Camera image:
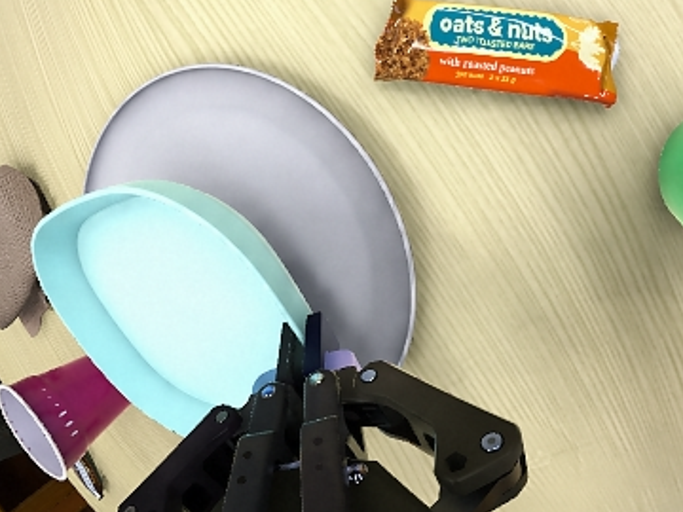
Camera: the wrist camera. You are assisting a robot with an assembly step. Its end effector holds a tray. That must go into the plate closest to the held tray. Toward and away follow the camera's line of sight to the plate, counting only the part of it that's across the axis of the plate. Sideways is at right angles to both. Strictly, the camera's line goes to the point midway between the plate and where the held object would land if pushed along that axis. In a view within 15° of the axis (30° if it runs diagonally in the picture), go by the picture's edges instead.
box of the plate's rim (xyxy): [83, 69, 410, 437]
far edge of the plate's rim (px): (120, 336)

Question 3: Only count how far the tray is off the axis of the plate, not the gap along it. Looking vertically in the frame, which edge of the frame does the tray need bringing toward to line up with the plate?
The top edge

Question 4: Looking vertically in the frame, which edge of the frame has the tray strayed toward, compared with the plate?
The bottom edge
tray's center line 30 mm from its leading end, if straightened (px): (161, 340)
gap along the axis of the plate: 34.7 mm
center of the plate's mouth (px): (209, 276)
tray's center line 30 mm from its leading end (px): (166, 352)

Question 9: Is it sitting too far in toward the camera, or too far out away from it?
Too far in toward the camera

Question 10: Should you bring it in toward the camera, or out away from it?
Out away from it
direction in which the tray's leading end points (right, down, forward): [0.29, -0.46, 0.84]
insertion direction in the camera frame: [0.34, -0.20, 0.92]
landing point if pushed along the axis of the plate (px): (228, 294)

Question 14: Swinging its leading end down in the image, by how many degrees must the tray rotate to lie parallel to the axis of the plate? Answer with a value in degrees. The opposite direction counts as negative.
14.0

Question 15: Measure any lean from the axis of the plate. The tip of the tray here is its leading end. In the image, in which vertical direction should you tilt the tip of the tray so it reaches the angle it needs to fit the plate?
Down
